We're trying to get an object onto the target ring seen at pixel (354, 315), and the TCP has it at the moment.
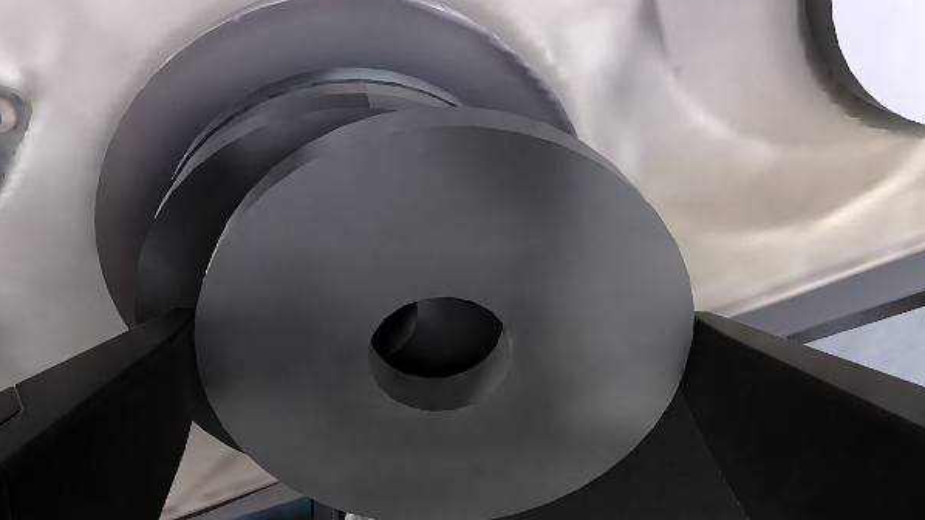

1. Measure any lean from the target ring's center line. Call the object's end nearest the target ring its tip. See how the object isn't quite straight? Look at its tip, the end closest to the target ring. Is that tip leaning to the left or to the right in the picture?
Right
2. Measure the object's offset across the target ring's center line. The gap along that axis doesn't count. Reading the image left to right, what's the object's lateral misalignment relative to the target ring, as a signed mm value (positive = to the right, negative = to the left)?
+12.8 mm
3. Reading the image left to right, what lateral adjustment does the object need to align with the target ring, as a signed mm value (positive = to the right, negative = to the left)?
-12.8 mm
